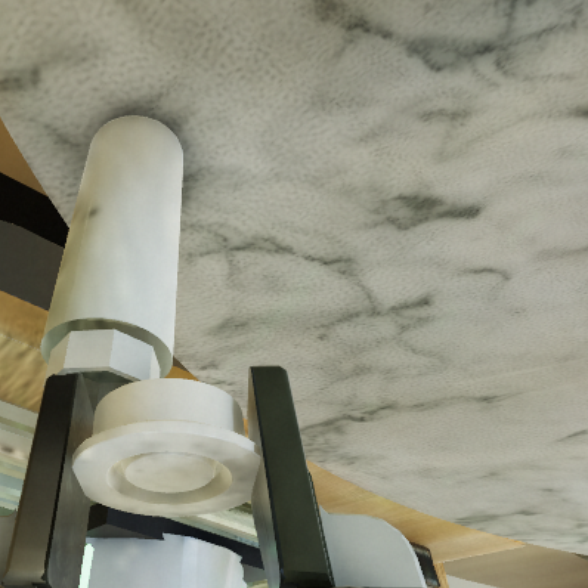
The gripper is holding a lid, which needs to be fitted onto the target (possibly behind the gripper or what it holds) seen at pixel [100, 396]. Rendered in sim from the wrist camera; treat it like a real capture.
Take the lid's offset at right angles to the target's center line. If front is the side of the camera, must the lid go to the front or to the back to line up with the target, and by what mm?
To the back, 1.2 mm.
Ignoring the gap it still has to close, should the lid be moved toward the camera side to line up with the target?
No
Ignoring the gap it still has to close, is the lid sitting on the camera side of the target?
Yes
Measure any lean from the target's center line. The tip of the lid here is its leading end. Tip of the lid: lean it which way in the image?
Right
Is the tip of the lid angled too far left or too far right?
Too far left
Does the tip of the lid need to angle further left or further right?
Further right
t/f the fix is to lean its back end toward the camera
false
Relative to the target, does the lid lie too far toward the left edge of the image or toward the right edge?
It lies too far toward the right edge.
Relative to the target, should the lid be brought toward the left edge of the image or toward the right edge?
It should be brought toward the left edge.
